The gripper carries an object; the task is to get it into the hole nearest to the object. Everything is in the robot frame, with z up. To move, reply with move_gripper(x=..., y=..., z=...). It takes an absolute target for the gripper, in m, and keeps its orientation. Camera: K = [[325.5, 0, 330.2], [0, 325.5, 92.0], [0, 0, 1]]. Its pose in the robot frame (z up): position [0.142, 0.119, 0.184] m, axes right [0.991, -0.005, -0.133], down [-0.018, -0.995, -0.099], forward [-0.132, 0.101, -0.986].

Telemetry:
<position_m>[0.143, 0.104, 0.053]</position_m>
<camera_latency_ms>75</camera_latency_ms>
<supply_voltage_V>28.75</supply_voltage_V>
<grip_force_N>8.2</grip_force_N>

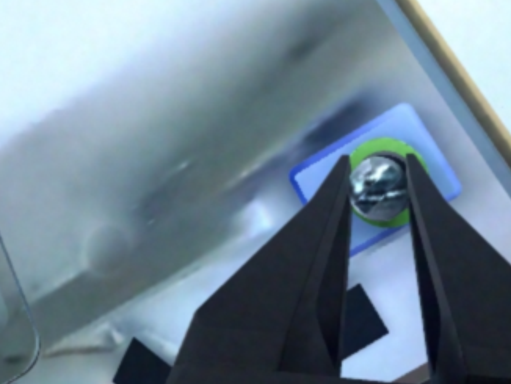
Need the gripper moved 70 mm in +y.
move_gripper(x=0.143, y=0.174, z=0.053)

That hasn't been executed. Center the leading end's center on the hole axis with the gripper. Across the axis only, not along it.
move_gripper(x=0.146, y=0.104, z=0.053)
